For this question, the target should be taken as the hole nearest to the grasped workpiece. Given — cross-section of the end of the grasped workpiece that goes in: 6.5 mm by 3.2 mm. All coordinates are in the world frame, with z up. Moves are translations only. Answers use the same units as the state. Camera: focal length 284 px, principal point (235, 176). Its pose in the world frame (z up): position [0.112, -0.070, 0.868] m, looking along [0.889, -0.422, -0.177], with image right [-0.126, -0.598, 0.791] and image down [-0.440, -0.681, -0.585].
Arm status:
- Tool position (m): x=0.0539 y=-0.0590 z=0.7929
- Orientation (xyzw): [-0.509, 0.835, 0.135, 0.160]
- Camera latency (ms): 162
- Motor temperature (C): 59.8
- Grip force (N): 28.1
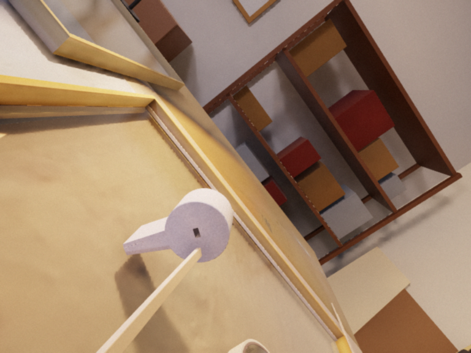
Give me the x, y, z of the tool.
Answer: x=0.0539 y=-0.0590 z=0.7929
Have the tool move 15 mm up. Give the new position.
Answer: x=0.0539 y=-0.0590 z=0.8079
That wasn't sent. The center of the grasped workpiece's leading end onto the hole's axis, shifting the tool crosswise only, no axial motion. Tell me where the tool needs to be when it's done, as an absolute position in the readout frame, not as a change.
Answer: x=0.0564 y=-0.0511 z=0.7939
